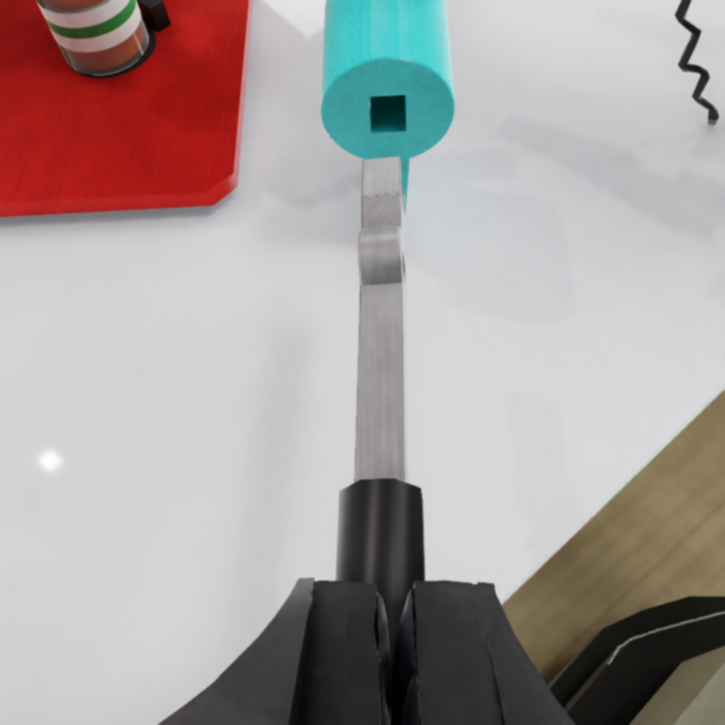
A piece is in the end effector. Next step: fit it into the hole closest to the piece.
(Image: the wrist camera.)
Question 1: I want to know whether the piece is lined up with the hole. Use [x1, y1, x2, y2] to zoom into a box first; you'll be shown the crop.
[210, 20, 580, 390]
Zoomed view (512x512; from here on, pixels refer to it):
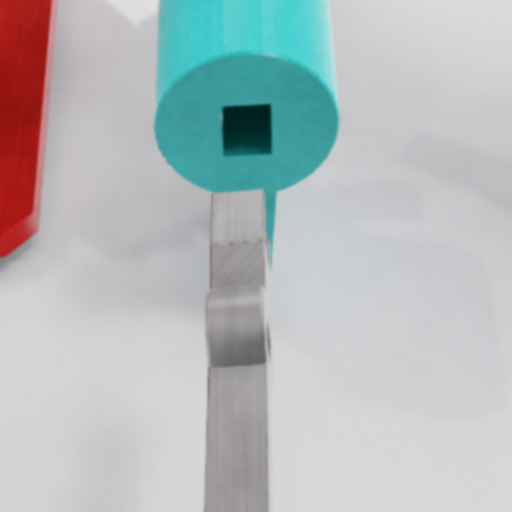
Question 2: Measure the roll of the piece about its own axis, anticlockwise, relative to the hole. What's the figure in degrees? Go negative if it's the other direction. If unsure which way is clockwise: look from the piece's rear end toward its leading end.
4
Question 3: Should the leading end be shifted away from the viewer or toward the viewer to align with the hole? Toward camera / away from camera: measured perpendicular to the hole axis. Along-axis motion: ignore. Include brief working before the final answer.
Leading end at (241, 216), hole at (246, 131)
Gap along the axis ≈ 32.5 mm
Pushed straight in, it lands at (239, 100)
Its miss has a component of 31.3 px toward the viewer
Scale that way ≈ 3.68 px/mm
Offset = 31.3 / 3.68 = 8.5 mm
Final answer: away
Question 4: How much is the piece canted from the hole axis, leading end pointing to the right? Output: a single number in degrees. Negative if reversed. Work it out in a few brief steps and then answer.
Leading end at (241, 216)
50 mm back along its center line: (239, 419)
If it were straight, that would be at (245, 436)
The difference has a component of 5.3 px to the left
At about 5.89 px/mm, that's 5.3 / 5.89 = 0.9 mm
Its rear end leans asin(0.9 / 50) = 1° that way, so its leading end points to the right
Final answer: 1
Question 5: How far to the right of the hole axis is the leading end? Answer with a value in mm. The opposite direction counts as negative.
-1.5
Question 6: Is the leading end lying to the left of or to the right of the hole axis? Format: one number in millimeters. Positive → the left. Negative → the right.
1.5
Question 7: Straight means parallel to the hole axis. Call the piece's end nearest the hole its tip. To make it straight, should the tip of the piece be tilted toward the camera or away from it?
The tip should be tilted 6° toward the camera.
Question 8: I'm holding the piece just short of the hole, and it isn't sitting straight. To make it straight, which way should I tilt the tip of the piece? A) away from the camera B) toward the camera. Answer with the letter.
B
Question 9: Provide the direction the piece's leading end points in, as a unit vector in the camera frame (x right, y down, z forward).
[0.02, -0.82, 0.57]
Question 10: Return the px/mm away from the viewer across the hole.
3.6
